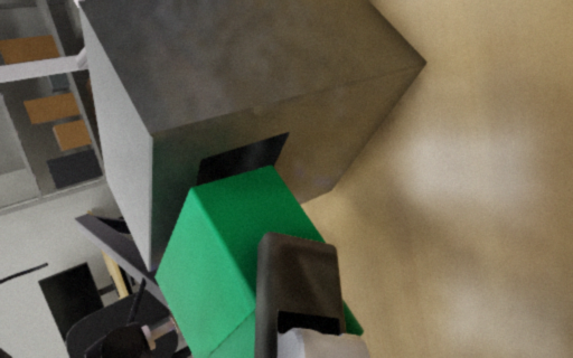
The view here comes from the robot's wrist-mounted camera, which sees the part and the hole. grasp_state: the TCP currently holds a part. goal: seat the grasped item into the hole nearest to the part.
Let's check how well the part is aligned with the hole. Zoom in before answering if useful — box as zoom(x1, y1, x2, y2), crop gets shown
zoom(50, 58, 350, 358)
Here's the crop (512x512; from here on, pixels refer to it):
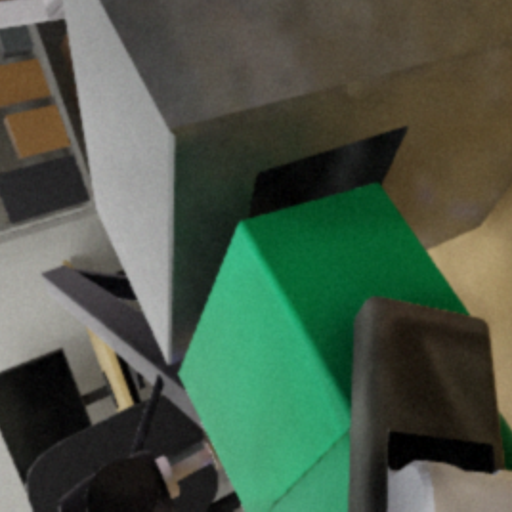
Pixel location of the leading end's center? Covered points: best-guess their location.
(270, 286)
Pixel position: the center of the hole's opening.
(308, 234)
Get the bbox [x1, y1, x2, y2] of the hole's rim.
[228, 124, 409, 321]
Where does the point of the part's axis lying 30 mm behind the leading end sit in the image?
(340, 409)
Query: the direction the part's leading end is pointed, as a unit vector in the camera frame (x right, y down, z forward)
[-0.54, -0.77, 0.34]
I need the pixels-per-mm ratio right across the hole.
4.5
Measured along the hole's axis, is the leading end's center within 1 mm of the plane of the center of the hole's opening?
no
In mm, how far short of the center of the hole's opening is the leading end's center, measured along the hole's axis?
7 mm
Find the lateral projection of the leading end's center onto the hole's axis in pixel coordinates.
(322, 259)
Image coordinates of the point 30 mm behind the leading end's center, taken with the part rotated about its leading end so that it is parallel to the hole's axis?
(338, 410)
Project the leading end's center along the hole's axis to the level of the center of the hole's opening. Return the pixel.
(256, 260)
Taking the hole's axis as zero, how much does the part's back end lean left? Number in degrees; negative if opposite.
-1
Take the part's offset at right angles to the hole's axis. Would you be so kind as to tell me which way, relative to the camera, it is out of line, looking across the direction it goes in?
Toward the camera
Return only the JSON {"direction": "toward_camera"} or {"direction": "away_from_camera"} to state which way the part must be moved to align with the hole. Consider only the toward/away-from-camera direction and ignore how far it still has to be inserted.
{"direction": "away_from_camera"}
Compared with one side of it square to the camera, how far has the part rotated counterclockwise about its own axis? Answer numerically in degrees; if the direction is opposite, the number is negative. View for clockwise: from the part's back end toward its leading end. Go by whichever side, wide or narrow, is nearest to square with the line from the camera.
-28
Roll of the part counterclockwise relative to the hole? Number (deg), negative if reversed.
-9
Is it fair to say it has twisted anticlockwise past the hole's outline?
No
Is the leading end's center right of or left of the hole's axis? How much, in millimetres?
left, 13 mm
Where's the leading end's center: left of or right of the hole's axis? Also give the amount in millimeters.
left, 13 mm
